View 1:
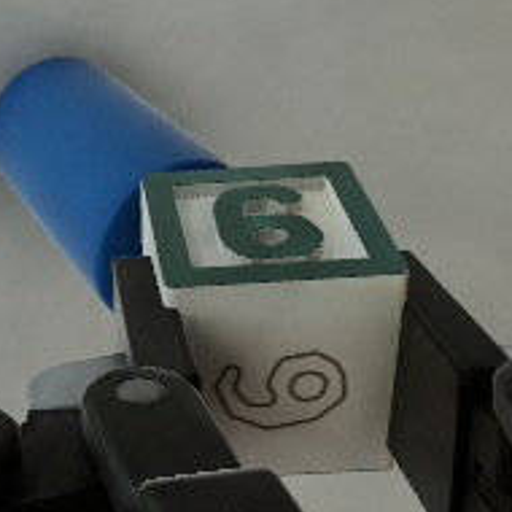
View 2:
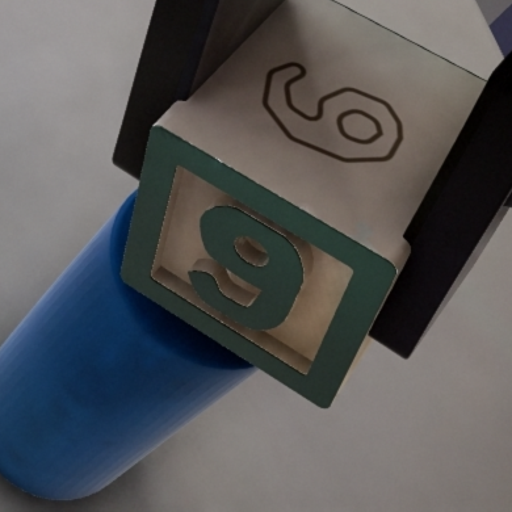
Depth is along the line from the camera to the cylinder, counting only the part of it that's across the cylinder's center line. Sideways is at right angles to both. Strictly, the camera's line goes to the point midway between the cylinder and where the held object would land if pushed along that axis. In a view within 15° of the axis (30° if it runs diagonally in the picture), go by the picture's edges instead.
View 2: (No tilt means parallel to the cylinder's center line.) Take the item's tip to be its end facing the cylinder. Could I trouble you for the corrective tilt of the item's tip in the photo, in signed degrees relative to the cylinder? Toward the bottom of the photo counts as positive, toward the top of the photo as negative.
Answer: -16°

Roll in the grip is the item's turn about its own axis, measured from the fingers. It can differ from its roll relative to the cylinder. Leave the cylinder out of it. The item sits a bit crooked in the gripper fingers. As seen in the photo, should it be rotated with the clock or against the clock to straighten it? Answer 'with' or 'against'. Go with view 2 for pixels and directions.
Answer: with

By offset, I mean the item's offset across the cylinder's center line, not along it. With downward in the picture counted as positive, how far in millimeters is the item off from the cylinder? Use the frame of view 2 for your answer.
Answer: +5.6 mm

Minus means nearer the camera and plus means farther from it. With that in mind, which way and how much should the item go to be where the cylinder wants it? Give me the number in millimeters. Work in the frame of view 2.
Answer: -2.1 mm

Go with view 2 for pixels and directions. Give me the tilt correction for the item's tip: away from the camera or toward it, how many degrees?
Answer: Toward the camera, 6°

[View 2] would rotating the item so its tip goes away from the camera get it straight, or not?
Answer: no
